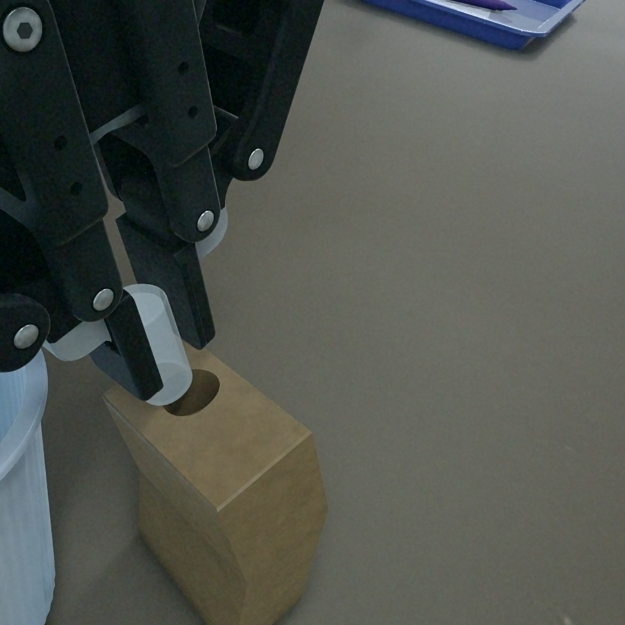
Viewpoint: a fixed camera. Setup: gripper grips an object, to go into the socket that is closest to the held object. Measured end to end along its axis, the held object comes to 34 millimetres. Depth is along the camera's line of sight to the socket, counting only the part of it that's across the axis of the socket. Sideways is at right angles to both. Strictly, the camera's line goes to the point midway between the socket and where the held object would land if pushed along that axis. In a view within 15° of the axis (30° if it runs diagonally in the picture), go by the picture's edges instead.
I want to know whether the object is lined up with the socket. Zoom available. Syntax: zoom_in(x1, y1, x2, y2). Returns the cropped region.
zoom_in(50, 250, 260, 460)
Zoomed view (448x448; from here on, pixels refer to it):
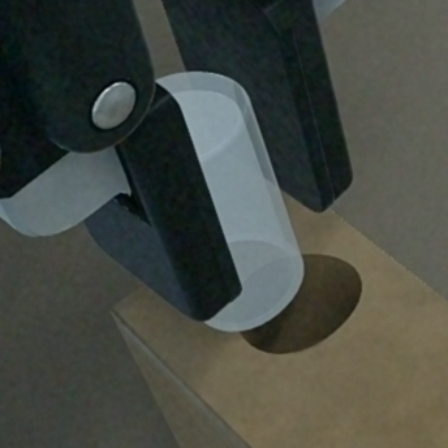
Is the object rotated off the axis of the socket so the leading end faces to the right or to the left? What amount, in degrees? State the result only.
left, 1.8°
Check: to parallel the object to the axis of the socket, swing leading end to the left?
no
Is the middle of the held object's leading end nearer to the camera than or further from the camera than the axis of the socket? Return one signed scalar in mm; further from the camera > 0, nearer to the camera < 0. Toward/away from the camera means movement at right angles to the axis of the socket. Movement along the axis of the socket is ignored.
+3.8
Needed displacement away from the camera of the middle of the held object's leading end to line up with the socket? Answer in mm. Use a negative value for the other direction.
-3.8
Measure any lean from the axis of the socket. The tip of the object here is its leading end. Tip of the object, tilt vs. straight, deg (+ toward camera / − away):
-9.8°
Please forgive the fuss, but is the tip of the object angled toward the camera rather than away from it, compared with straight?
No
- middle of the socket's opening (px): (296, 300)
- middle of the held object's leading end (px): (243, 279)
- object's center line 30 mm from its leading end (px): (193, 138)
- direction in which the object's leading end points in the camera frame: [0.03, 0.63, 0.77]
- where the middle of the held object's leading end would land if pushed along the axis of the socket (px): (251, 297)
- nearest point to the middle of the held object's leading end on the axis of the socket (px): (289, 283)
